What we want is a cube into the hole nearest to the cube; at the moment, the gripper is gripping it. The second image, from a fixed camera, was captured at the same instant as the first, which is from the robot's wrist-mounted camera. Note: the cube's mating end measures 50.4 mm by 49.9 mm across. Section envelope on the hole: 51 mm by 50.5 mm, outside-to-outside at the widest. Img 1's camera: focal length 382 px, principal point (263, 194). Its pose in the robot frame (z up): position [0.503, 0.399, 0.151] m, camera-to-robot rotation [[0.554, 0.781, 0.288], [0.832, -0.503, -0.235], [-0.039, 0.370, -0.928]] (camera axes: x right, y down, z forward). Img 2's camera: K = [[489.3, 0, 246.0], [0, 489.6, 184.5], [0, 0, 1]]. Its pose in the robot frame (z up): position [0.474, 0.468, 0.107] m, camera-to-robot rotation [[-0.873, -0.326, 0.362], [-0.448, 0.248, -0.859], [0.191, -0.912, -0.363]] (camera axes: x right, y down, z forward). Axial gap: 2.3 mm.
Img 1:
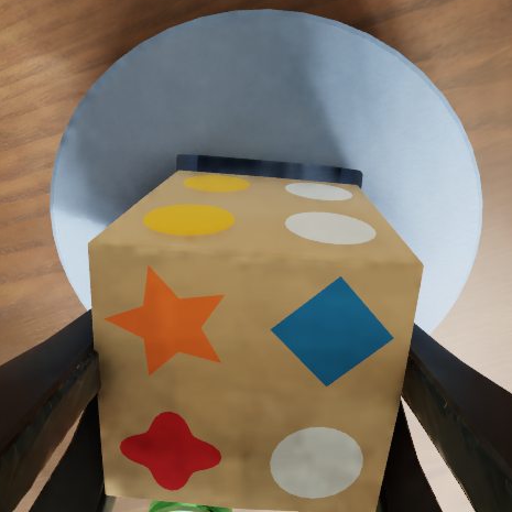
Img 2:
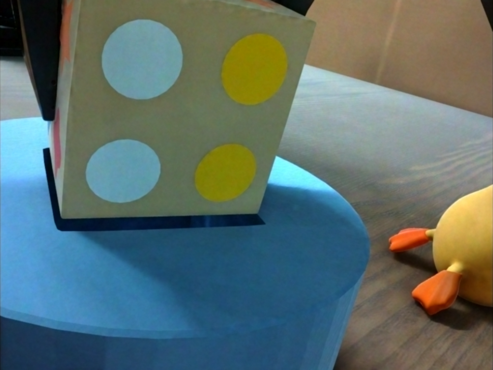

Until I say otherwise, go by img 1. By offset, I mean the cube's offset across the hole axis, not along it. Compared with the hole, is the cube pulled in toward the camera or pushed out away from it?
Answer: Pushed out
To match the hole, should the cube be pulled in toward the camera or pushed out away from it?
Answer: Pulled in
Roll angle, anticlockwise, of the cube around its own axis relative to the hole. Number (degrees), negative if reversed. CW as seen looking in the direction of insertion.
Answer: 1
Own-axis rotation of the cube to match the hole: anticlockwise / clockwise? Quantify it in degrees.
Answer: 1 deg clockwise
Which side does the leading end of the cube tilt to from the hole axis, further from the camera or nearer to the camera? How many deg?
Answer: 6 deg further
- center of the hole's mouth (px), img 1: (261, 245)
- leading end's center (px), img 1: (259, 259)
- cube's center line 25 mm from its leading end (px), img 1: (255, 308)
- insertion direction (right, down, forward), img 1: [0.04, -0.37, 0.93]
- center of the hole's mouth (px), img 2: (146, 183)
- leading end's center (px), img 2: (145, 171)
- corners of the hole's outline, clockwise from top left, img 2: (41, 146), (203, 153), (269, 226), (54, 232)
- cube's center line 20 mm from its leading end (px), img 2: (156, 102)
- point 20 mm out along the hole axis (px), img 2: (156, 112)
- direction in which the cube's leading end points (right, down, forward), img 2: [-0.23, 0.87, 0.44]
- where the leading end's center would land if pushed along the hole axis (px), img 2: (144, 178)
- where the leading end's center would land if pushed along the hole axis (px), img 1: (260, 254)
